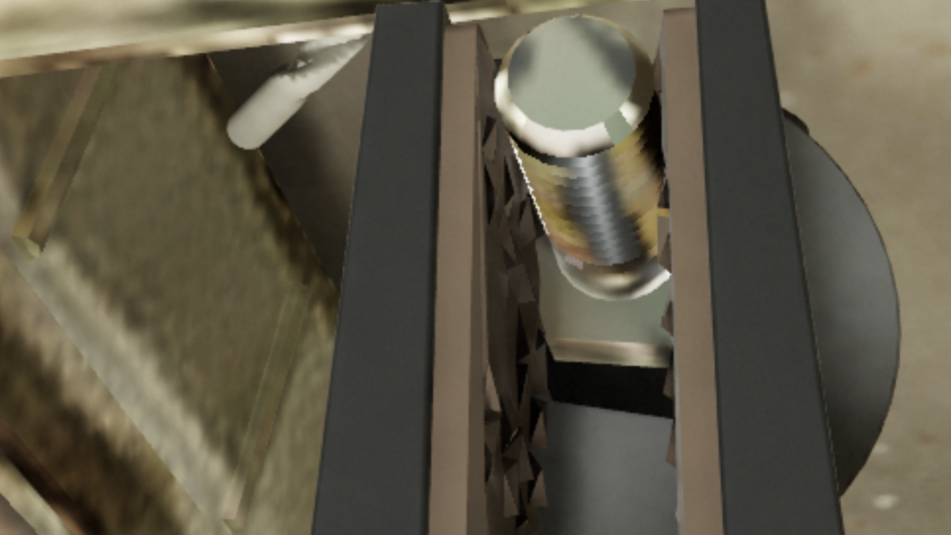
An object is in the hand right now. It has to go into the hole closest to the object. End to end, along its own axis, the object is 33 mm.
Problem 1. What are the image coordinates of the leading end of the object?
(627, 269)
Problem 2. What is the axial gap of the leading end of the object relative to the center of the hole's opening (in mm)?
8.1
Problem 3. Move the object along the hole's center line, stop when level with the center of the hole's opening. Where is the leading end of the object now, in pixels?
(617, 303)
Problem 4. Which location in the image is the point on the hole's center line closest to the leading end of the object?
(639, 273)
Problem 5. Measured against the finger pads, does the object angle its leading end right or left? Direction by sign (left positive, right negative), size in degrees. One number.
0
